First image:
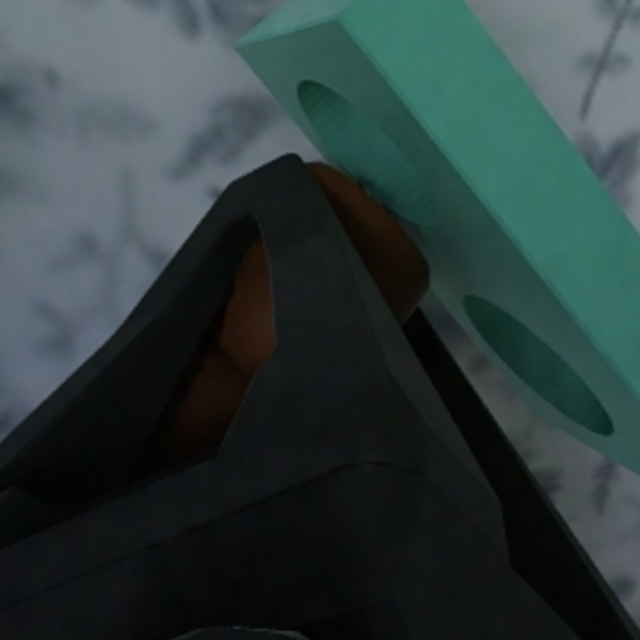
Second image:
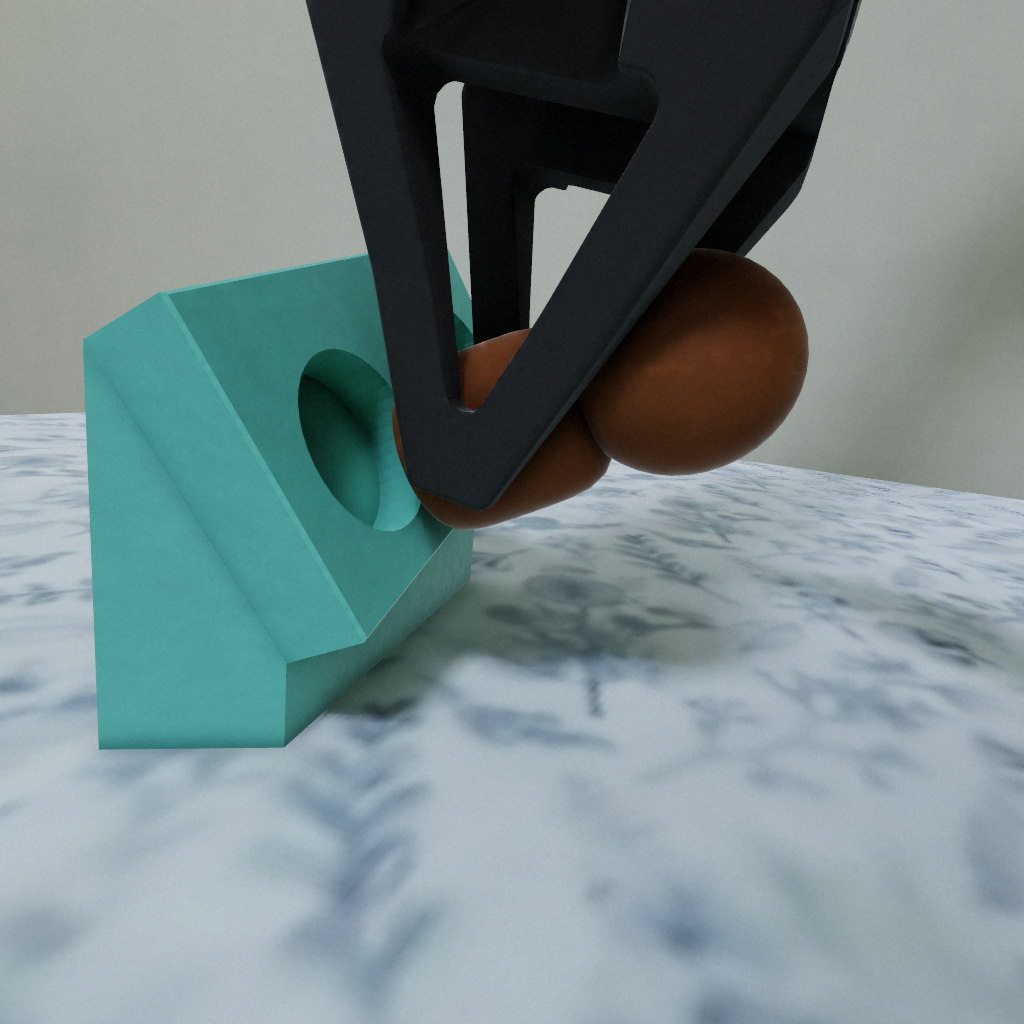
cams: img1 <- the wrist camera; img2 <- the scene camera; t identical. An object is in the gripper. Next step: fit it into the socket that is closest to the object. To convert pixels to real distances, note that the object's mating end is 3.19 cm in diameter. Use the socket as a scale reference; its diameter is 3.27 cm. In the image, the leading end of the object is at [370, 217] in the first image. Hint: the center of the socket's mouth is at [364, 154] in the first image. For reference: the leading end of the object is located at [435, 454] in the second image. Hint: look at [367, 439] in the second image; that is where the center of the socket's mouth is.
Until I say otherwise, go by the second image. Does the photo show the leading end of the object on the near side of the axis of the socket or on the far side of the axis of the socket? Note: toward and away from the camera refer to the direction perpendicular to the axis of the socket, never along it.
far side

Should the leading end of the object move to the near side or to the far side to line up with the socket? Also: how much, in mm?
near side, 13 mm

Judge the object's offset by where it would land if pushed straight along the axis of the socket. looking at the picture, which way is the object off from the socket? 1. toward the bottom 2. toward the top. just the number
1

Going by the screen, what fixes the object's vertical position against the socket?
Bring it higher

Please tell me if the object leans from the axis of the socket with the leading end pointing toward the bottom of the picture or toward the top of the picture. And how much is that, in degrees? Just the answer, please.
up, 1°

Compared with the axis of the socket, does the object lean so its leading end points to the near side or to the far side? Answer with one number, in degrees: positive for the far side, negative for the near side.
-2

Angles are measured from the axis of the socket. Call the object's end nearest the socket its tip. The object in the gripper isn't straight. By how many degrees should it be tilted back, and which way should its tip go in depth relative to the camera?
2°, tip away from the camera
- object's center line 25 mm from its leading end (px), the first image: [270, 329]
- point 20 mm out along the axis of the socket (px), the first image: [277, 241]
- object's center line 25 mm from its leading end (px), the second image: [556, 411]
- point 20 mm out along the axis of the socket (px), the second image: [465, 398]
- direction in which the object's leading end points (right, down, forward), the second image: [-0.89, 0.27, 0.36]
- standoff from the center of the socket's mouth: 4 mm
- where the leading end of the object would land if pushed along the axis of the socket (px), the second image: [418, 460]
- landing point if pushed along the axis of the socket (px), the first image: [385, 202]
